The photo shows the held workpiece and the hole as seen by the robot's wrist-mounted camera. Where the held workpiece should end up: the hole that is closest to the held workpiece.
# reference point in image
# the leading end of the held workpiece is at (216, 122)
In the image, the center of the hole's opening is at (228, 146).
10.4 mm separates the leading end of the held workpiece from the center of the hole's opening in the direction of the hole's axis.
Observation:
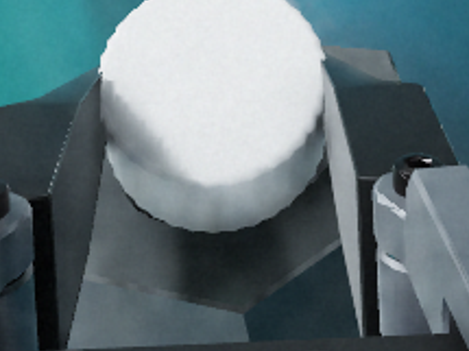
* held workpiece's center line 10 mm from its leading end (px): (213, 89)
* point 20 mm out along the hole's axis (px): (203, 47)
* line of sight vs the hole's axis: 55.2°
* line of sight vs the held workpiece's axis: 30.0°
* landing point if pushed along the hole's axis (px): (229, 175)
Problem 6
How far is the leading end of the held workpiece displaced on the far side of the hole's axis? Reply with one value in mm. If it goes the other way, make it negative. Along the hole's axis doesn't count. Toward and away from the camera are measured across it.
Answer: -7.8
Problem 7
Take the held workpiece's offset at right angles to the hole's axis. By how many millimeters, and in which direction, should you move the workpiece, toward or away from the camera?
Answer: 7.8 mm away from the camera
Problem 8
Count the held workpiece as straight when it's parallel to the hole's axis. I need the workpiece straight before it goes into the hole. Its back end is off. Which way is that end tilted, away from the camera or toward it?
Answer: Toward the camera.
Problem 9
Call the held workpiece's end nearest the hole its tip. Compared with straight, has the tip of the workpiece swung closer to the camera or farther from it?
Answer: farther
